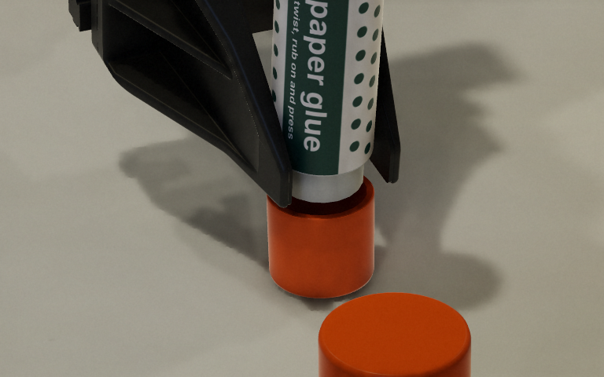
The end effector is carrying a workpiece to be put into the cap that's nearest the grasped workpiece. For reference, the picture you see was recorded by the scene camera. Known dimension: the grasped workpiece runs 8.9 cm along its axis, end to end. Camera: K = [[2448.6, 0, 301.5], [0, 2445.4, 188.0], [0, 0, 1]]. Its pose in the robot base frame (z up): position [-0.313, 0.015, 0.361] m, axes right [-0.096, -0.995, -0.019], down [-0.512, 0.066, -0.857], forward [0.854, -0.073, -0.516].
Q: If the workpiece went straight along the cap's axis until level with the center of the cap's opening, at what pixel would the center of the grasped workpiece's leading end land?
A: (319, 190)
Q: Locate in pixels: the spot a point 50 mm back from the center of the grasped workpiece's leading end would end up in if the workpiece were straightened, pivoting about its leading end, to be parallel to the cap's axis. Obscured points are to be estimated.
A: (316, 6)
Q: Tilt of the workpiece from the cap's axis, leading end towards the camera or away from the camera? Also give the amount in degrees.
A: away, 7°
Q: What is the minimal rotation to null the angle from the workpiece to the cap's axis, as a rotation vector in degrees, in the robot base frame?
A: [-3, 7, 0]
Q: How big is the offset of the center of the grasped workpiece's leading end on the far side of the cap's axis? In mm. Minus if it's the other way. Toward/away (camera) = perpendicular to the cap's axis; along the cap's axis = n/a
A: 0
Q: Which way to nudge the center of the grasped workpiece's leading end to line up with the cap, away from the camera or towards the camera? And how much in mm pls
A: 0 mm
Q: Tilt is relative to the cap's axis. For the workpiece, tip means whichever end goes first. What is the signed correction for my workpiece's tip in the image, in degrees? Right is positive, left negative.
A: 3°
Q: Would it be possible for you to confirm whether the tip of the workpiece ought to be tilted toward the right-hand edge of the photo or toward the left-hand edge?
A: It ought to be tilted toward the right-hand edge.
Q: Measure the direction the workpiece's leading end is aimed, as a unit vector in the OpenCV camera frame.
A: [-0.04, 0.79, 0.61]
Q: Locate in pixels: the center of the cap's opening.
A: (320, 190)
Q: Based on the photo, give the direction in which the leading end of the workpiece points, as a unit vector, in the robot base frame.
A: [0.12, 0.05, -0.99]
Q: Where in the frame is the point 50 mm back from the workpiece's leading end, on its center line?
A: (327, 18)
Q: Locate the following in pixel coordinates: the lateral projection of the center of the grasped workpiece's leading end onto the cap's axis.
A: (320, 175)
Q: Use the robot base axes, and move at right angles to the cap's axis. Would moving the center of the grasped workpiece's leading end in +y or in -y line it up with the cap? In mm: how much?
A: 0 mm
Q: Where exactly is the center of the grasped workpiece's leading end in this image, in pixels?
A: (319, 175)
